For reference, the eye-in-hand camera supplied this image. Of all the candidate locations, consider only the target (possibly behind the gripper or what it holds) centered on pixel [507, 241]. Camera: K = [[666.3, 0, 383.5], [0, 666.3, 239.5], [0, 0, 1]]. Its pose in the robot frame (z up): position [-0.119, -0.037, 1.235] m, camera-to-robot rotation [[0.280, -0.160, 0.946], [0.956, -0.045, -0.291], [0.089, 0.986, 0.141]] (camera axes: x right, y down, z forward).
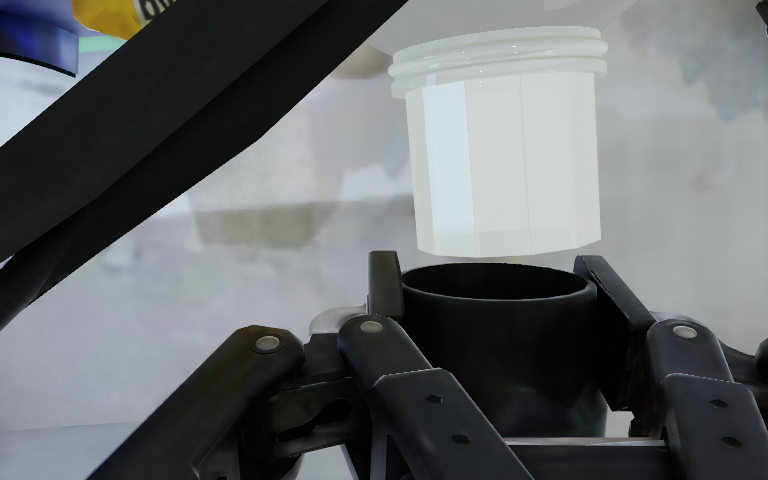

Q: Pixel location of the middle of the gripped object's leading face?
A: [491, 278]
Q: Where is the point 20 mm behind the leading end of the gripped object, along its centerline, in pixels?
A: [490, 360]
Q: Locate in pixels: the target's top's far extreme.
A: [505, 228]
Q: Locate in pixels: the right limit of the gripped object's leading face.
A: [596, 280]
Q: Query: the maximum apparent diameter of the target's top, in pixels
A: 180
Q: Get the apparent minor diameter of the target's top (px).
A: 28
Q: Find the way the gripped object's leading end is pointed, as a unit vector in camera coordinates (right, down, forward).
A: [-0.01, -0.99, -0.14]
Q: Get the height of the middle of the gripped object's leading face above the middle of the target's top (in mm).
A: 8.5
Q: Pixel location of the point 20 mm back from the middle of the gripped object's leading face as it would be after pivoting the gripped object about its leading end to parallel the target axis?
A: [497, 360]
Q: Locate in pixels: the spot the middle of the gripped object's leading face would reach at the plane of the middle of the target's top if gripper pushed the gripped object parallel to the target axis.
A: [489, 242]
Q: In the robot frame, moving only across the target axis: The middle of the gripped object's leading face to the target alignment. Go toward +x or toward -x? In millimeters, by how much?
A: 0.9 mm +x
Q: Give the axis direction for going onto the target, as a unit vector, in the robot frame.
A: [0.00, 0.00, -1.00]
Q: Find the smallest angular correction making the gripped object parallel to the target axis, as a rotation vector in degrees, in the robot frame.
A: [-5, 1, 0]
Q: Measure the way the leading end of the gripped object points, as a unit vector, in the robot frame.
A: [0.02, 0.08, -1.00]
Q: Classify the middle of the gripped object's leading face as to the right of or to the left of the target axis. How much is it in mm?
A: 4.2 mm left
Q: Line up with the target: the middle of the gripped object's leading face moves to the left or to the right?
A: right
